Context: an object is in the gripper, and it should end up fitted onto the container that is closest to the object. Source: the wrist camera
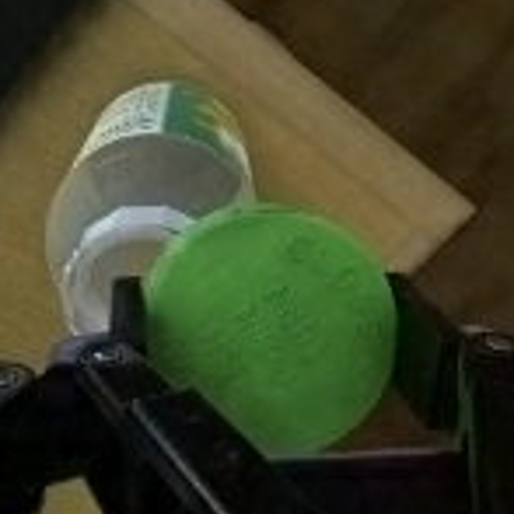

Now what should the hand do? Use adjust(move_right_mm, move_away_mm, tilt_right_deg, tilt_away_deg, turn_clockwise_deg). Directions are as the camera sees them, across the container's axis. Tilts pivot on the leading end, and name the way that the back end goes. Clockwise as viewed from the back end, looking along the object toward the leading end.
adjust(-30.6, 13.5, -6, 15, 0)

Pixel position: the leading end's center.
(255, 319)

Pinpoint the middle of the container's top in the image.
(145, 302)

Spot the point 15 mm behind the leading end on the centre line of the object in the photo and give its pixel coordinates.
(267, 337)

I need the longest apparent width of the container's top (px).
171 px

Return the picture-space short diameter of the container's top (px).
148 px

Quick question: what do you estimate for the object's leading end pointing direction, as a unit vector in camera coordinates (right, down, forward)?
[-0.04, -0.18, 0.98]

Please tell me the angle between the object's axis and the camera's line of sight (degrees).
19 deg

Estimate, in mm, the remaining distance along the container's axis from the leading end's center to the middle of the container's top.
32.7 mm

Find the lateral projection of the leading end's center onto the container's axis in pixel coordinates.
(136, 362)

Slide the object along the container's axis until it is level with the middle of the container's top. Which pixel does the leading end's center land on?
(247, 264)
